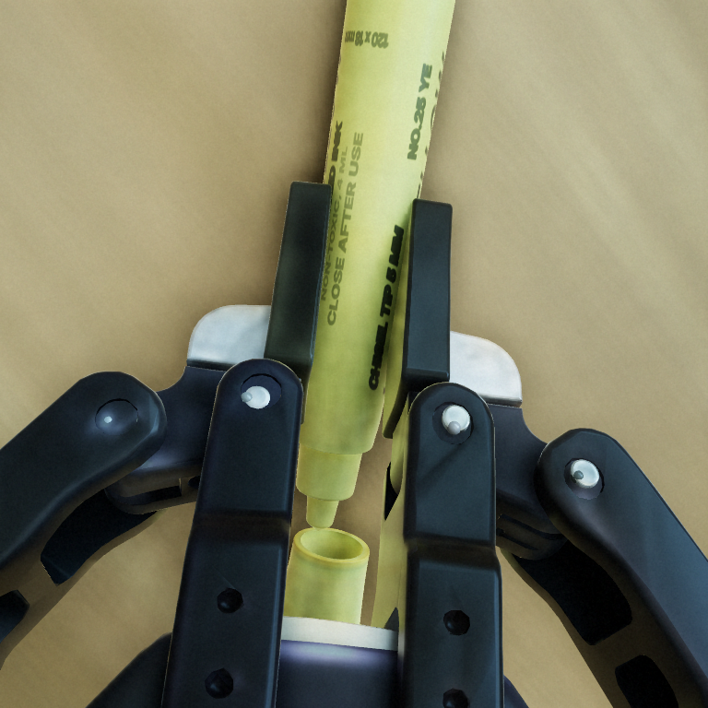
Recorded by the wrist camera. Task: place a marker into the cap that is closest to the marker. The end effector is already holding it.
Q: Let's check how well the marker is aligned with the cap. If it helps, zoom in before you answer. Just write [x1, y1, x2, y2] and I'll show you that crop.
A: [210, 410, 430, 630]
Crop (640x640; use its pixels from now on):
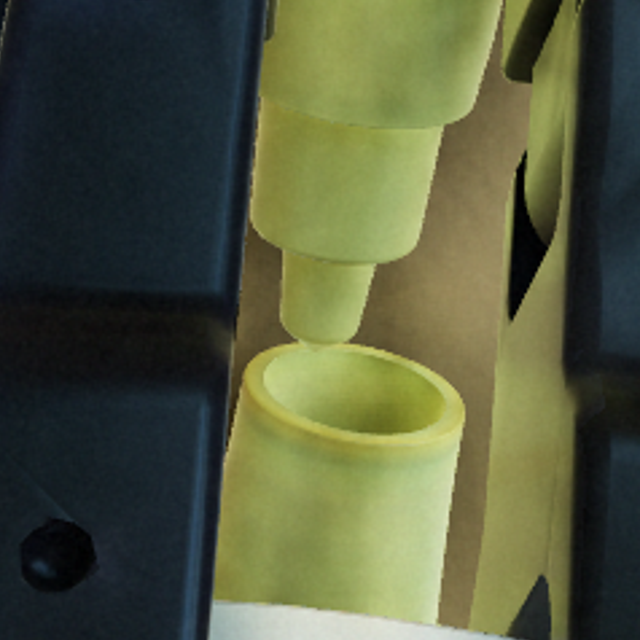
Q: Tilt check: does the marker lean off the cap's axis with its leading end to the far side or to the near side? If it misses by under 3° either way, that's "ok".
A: ok
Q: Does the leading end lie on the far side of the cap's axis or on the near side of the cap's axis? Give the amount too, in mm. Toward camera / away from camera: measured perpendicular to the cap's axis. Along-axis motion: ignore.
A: 1.4 mm to the near side
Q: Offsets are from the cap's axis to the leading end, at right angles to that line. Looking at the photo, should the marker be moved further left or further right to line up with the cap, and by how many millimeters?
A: Further right, 3.2 mm
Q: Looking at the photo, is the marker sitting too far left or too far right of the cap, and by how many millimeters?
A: Too far left, 3.2 mm
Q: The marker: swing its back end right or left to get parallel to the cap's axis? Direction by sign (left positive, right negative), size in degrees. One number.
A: -1.5
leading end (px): x=314, y=353
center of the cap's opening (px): x=355, y=390
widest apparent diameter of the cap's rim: 183 px
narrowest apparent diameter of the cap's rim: 79 px
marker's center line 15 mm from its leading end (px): x=347, y=145
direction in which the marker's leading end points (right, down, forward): [-0.15, 0.96, 0.23]
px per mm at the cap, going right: 14.7
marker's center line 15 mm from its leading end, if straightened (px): x=353, y=144
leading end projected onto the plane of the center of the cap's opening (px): x=307, y=390
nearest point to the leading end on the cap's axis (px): x=362, y=353
